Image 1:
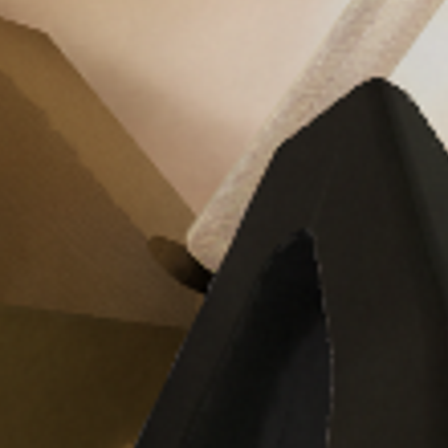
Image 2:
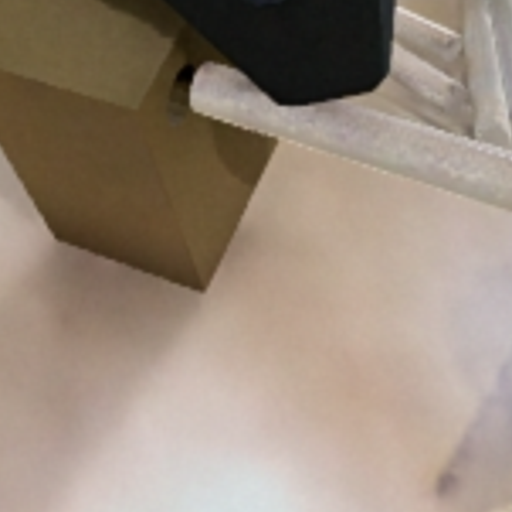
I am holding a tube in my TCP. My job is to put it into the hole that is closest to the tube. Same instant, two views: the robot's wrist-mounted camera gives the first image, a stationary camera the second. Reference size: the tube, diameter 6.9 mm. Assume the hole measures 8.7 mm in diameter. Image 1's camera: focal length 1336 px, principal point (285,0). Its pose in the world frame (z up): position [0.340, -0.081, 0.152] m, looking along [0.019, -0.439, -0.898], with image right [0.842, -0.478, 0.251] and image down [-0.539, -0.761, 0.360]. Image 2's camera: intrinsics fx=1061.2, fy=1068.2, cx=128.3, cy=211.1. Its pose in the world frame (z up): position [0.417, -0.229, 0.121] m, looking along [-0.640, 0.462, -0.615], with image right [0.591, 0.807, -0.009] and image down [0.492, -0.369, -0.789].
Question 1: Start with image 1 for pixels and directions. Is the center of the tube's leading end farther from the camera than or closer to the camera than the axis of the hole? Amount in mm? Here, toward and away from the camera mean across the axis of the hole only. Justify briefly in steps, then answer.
Image 1: leading end at (212,259), hole at (185,265)
Image 2: leading end at (199,85), hole at (182,95)
Let g be the gap along the axis, d the offset away from image 1's camera, and s the offset to the right in image 1
s ≈ 1.7 mm
In image 1 it looks 1.9 mm out along the axis: 0.93 g + 0.36 d = 1.9
In image 2 it looks -1.8 mm across the axis (down is positive): 0.99 d + 0.11 s = -1.8
Solving: g = 2.8 mm, d = -2.0 mm
So: 2.0 mm closer
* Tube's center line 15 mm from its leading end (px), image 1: (305,130)
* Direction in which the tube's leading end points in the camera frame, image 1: [-0.57, 0.81, 0.14]
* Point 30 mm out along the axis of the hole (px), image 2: (394,156)
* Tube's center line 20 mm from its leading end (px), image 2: (340,129)
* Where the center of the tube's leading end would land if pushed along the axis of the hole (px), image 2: (180,80)
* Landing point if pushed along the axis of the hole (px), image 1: (195,283)
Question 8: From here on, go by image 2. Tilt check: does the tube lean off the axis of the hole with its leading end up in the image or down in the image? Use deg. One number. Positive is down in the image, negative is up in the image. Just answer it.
-1
